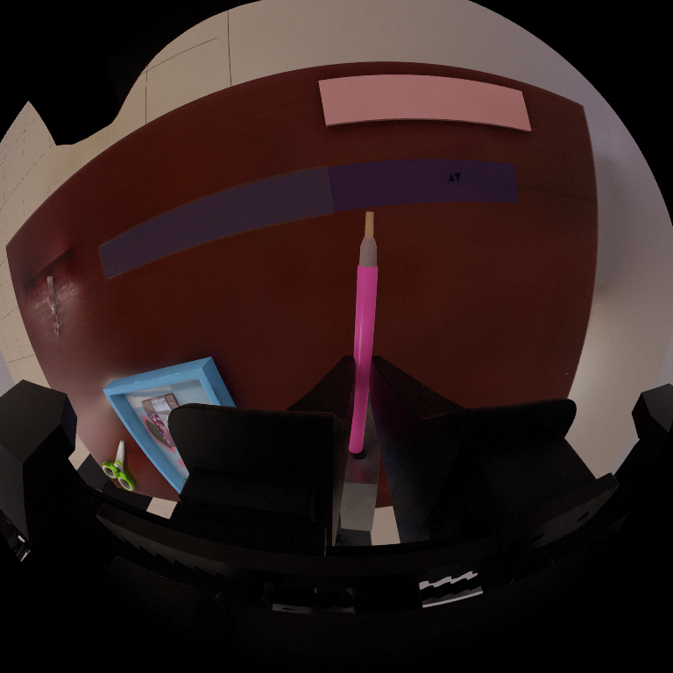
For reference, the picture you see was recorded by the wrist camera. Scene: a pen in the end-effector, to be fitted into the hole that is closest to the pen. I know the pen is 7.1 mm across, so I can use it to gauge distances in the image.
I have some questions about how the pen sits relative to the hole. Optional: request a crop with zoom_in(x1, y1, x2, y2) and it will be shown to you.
zoom_in(310, 390, 410, 490)
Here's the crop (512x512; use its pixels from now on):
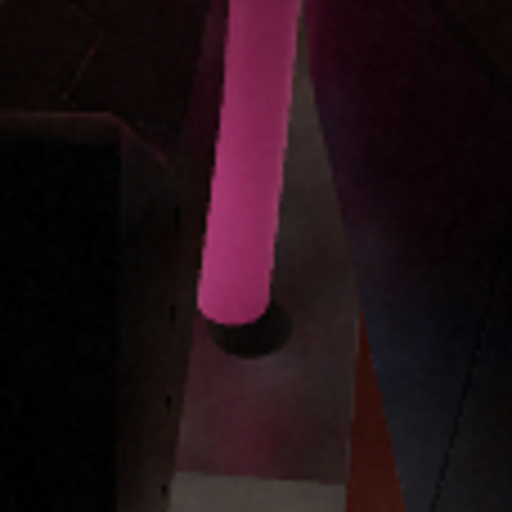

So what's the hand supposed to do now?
Tilt the pen's tail end 3° to the left, pivoting on its leading end. Shift the pen 1.9 mm to the right and 2.0 mm nearer to the camera. Then guide it straight in.
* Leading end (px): [231, 298]
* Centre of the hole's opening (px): [250, 326]
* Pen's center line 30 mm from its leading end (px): [252, 65]
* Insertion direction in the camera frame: [0.04, 0.92, 0.40]
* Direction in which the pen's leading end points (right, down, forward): [-0.02, 0.91, 0.41]
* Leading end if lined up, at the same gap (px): [250, 312]
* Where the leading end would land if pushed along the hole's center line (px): [231, 312]
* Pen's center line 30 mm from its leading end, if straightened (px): [232, 63]
